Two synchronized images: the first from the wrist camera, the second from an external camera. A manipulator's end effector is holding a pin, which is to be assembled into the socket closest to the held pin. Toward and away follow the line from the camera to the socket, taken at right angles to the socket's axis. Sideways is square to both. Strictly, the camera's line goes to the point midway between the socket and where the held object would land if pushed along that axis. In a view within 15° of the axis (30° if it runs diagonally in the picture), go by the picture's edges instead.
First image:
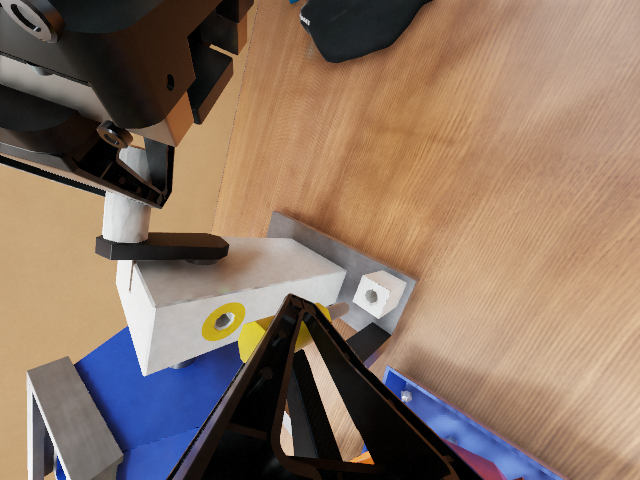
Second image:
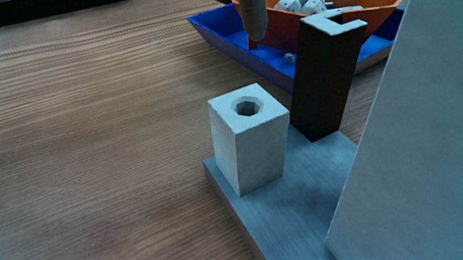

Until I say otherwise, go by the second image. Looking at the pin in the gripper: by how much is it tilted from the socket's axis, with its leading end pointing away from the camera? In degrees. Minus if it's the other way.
0
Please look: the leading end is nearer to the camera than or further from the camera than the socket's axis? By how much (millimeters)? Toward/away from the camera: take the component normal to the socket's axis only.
Nearer, 1 mm
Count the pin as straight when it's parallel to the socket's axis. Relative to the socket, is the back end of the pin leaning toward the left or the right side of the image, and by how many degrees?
Toward the left side, 8 degrees
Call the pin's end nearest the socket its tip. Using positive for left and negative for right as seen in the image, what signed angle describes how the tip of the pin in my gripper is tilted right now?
-8°
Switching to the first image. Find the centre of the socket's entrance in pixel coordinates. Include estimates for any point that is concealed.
[370, 296]
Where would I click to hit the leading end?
[346, 306]
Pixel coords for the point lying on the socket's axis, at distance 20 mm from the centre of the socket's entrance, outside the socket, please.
[357, 302]
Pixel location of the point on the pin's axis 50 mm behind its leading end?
[301, 325]
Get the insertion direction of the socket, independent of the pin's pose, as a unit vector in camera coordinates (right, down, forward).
[0.62, 0.02, 0.78]
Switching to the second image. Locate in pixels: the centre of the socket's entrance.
[246, 105]
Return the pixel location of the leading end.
[257, 38]
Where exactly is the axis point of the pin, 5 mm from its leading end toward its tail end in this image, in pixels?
[255, 23]
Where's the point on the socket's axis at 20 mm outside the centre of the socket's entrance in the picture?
[245, 60]
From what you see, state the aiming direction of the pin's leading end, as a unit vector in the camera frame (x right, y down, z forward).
[0.19, 0.73, 0.65]
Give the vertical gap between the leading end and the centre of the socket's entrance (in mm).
28 mm
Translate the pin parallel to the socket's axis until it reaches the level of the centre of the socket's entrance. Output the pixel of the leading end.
[257, 106]
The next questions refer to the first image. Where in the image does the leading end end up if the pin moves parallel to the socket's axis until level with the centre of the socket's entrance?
[365, 298]
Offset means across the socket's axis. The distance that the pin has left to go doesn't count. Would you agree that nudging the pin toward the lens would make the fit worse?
No
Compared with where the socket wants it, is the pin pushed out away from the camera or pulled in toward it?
Pushed out
